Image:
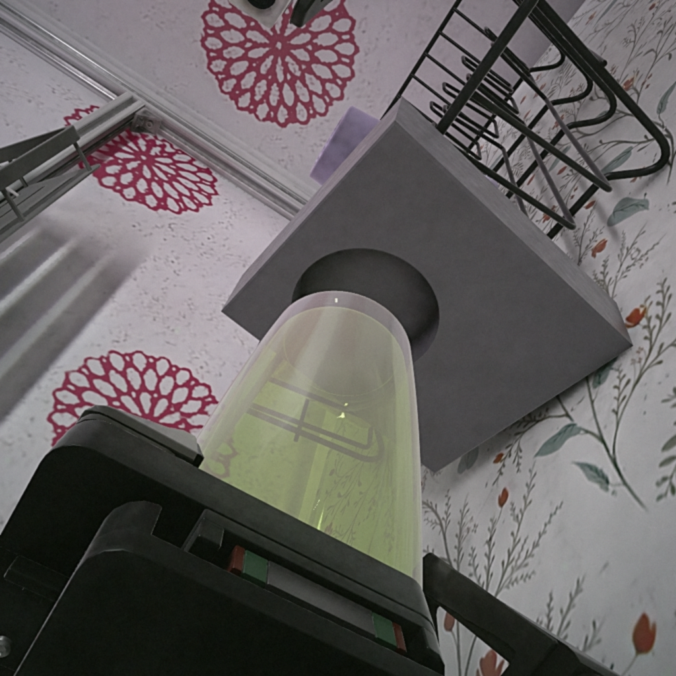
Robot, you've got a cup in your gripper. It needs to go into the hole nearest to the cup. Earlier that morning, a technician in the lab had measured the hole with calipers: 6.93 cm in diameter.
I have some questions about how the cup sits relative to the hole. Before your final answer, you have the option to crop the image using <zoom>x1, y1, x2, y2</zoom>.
<zoom>140, 180, 540, 580</zoom>
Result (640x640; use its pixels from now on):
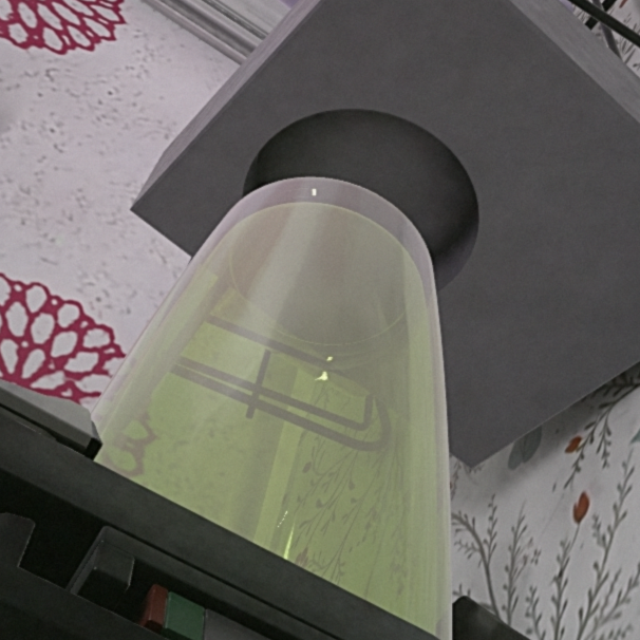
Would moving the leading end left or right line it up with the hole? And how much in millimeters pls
6.3 mm right
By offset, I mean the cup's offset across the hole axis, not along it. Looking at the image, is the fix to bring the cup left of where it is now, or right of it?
The fix is to bring it right.
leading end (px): (321, 269)
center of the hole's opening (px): (358, 216)
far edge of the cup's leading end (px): (302, 350)
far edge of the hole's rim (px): (335, 307)
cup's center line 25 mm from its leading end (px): (306, 328)
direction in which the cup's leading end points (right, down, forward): [0.16, -0.57, 0.81]
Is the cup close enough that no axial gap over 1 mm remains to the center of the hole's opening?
no
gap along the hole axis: 28.8 mm
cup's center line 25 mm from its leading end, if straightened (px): (306, 327)
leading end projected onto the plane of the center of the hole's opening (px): (337, 212)
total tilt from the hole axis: 1°
